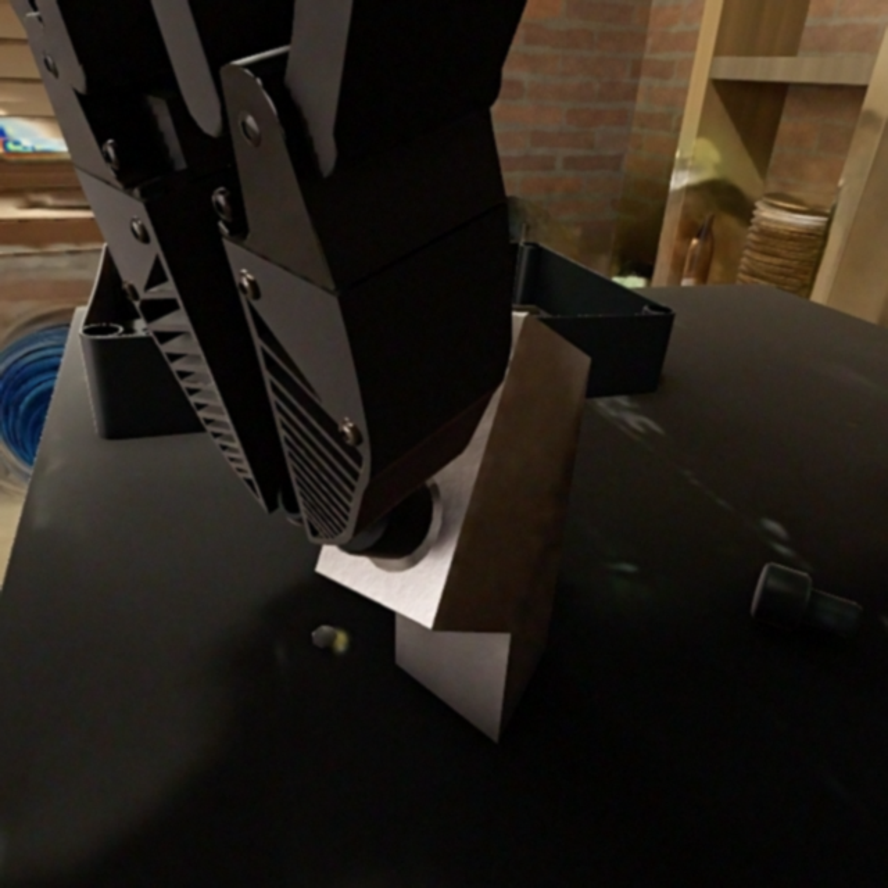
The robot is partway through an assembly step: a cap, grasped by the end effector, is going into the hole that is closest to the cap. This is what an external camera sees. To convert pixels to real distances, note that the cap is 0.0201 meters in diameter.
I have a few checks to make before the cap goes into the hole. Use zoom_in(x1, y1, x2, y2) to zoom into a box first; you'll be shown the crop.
zoom_in(340, 420, 550, 630)
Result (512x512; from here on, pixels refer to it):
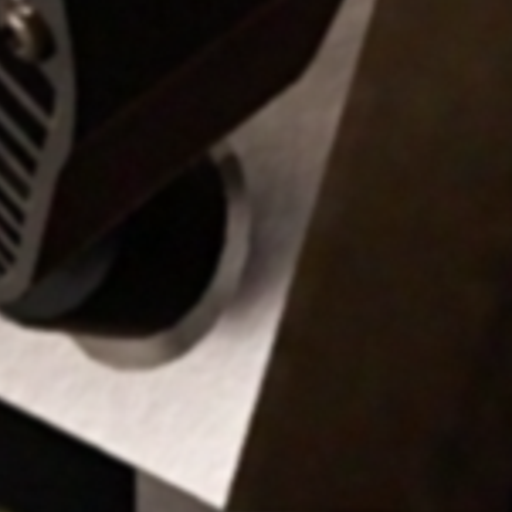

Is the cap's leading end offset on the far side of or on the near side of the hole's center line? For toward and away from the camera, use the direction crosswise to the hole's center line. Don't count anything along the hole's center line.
near side

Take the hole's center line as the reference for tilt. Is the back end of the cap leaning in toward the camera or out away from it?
toward

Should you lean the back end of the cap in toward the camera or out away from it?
away
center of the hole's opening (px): (143, 234)
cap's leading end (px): (141, 228)
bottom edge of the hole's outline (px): (112, 369)
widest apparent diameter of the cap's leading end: 224 px
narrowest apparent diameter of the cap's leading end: 175 px
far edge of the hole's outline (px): (50, 213)
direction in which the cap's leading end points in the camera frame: [0.55, 0.21, 0.81]
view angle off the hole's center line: 43°
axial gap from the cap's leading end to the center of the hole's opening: 4.4 mm
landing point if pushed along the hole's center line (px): (172, 235)
